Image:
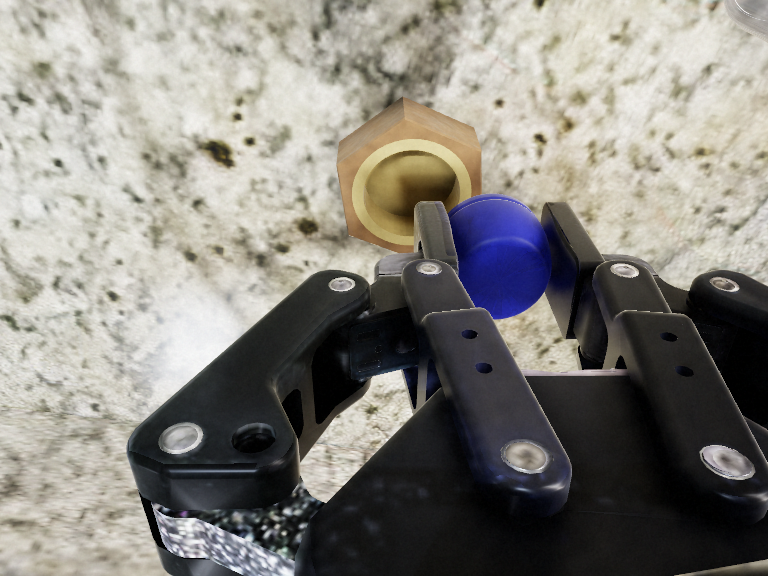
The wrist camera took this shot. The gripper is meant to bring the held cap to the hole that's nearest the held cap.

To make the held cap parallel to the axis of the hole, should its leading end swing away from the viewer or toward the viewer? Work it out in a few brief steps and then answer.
Leading end at (486, 238)
20 mm back along its center line: (498, 274)
If it were straight, that would be at (497, 279)
The difference has a component of 4.7 px toward the viewer
At about 2.95 px/mm, that's 4.7 / 2.95 = 1.6 mm
Its tail end leans asin(1.6 / 20) = 5° that way, so its leading end points away from the viewer
=> Toward
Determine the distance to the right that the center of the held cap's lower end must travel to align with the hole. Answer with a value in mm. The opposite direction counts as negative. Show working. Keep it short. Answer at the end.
Leading end at (486, 238), hole at (411, 195)
Gap along the axis ≈ 30.8 mm
Pushed straight in, it lands at (472, 188)
Its miss has a component of 61.7 px to the right
Scale that way ≈ 2.99 px/mm
Offset = 61.7 / 2.99 = 20.6 mm
=> -20.6
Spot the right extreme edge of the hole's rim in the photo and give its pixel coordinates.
(459, 185)
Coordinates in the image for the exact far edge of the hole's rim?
(420, 235)
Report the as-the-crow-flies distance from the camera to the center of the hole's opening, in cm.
20.1 cm
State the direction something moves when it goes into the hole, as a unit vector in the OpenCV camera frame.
[-0.01, -0.61, 0.79]
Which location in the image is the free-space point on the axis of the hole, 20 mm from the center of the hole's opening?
(414, 226)
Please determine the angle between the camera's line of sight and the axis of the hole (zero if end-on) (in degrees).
29
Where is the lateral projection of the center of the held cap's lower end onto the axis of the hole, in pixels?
(416, 246)
